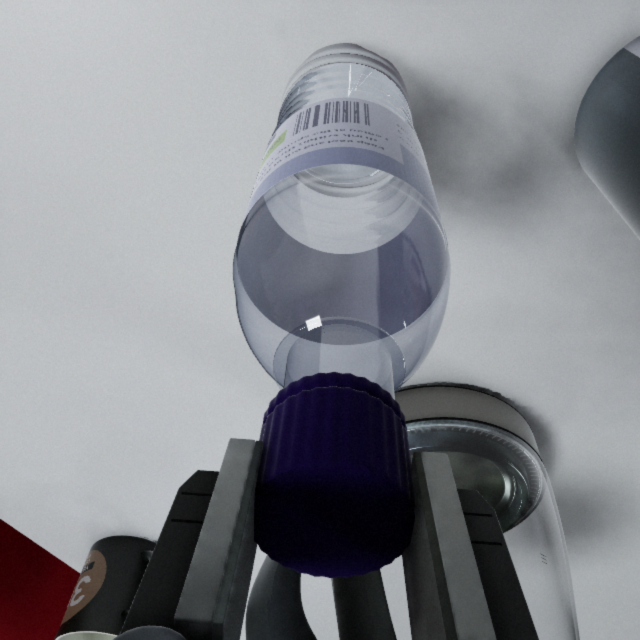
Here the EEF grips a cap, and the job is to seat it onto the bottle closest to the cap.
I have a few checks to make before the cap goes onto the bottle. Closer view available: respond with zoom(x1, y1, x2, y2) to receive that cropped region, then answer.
zoom(190, 260, 510, 580)
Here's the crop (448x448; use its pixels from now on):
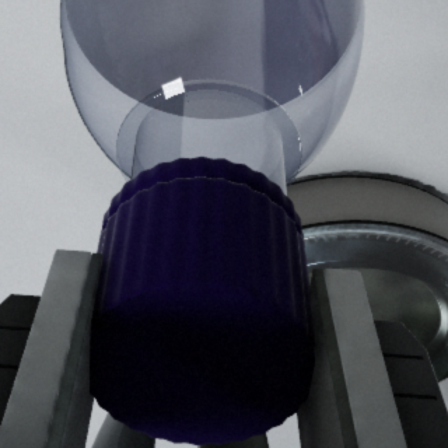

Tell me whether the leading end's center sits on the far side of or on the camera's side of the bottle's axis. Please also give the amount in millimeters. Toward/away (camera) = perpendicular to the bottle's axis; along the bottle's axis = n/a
Camera's side, 0.1 mm

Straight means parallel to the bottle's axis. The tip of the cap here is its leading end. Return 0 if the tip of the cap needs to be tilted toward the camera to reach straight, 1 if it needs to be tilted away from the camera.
0
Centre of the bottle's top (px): [208, 157]
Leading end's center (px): [201, 235]
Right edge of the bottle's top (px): [303, 160]
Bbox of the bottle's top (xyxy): [114, 84, 302, 220]
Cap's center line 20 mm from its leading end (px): [198, 341]
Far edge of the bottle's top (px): [206, 221]
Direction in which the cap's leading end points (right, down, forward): [0.04, -0.51, 0.86]

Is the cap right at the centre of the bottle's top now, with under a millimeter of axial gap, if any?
No
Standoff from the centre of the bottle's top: 17.1 mm
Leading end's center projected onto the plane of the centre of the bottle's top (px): [204, 156]
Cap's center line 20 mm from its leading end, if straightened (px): [198, 354]
